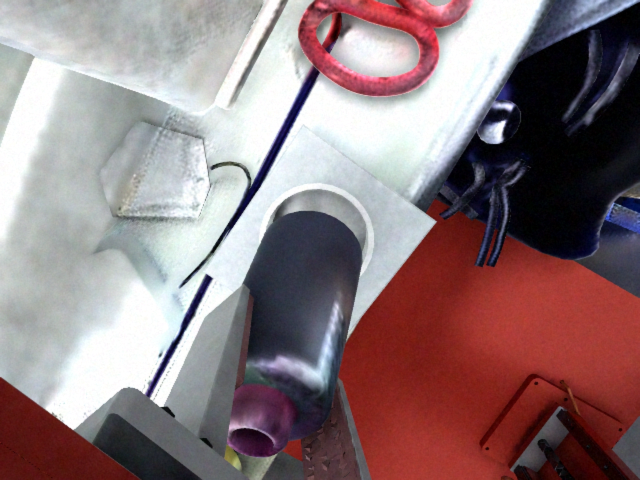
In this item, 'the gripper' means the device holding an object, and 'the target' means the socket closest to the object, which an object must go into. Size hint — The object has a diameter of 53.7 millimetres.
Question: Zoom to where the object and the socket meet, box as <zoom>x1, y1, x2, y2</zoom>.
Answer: <zoom>110, 110, 480, 480</zoom>
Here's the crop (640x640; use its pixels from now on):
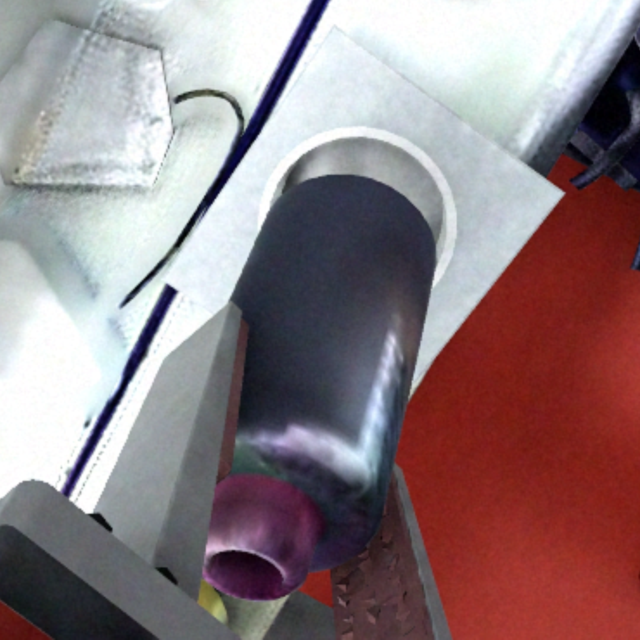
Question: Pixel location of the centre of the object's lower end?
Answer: (350, 245)
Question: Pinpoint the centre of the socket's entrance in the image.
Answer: (357, 226)
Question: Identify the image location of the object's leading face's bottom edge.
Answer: (355, 310)
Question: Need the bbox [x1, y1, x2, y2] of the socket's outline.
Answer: [268, 137, 446, 312]
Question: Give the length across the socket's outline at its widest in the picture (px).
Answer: 180 px
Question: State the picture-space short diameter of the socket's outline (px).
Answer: 174 px
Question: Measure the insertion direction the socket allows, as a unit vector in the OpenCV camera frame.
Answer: [0.05, -0.19, 0.98]
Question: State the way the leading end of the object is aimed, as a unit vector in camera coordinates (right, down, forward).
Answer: [0.16, -0.53, 0.83]
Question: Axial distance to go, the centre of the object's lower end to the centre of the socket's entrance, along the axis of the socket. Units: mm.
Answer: Can't tell exactly from nearly end-on: probably 5 to 29 mm. A side view would settle it.
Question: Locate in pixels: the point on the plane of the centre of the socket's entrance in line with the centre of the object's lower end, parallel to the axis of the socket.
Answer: (353, 233)
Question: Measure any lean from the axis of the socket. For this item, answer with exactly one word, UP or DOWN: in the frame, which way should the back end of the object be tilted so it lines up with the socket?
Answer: UP
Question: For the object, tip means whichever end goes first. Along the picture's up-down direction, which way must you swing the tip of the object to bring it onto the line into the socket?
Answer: Downward
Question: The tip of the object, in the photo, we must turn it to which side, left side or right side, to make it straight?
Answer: left
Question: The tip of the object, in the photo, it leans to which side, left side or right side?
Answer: right
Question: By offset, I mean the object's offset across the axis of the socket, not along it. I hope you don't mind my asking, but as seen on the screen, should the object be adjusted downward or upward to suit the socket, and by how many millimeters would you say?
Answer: Upward, 2.3 mm
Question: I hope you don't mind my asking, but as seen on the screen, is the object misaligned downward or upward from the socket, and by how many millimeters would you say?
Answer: Downward, 2.3 mm
